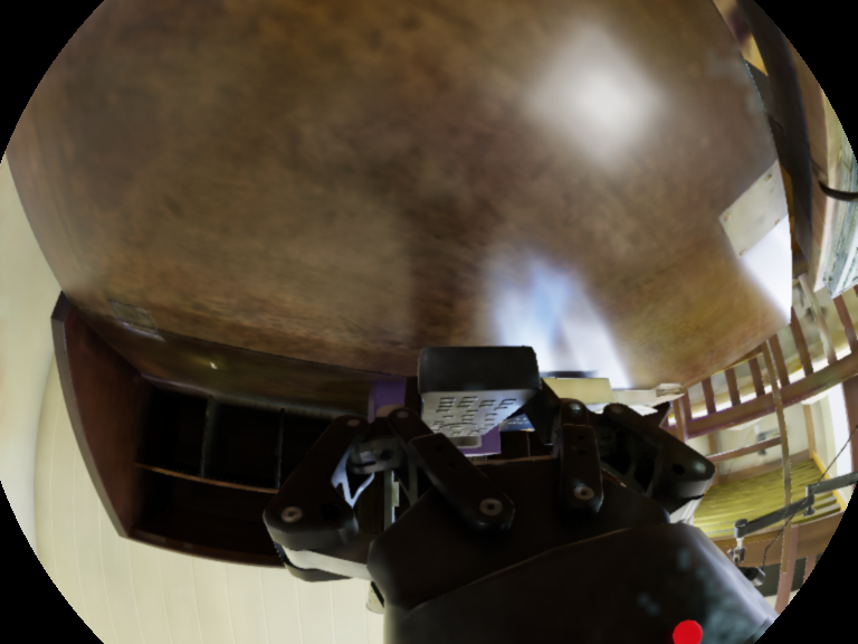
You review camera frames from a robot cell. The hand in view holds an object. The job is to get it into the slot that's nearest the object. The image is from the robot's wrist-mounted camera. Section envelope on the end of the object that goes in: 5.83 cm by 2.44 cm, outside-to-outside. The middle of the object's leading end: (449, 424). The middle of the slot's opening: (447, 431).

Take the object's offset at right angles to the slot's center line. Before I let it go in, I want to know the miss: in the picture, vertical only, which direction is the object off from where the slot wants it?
Up
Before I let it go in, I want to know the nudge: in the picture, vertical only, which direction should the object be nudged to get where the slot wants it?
Down
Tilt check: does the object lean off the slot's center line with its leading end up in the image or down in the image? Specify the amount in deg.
down, 7 deg
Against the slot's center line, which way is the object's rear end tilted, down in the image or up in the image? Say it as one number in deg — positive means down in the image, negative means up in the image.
-7
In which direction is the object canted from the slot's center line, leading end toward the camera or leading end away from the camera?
away
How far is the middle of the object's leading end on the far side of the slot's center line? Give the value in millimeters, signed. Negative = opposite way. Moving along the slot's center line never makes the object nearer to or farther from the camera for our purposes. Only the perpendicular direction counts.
-11.1
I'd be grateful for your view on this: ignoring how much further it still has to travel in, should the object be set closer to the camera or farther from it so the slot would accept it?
farther
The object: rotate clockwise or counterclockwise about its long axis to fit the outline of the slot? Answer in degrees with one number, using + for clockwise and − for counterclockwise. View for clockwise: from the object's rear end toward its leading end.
0
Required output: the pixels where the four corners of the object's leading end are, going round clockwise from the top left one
(416, 412), (479, 410), (481, 435), (417, 437)
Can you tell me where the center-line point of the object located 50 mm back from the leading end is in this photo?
(457, 411)
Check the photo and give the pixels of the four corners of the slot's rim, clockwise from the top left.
(415, 416), (476, 417), (477, 445), (416, 446)
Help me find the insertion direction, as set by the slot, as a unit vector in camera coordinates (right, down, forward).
[-0.28, 0.43, 0.86]
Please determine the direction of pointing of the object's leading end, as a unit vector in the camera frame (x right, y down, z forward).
[-0.06, 0.49, 0.87]
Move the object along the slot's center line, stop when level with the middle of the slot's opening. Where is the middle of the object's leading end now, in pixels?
(435, 429)
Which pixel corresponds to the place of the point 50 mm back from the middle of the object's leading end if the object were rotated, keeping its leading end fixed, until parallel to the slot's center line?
(473, 414)
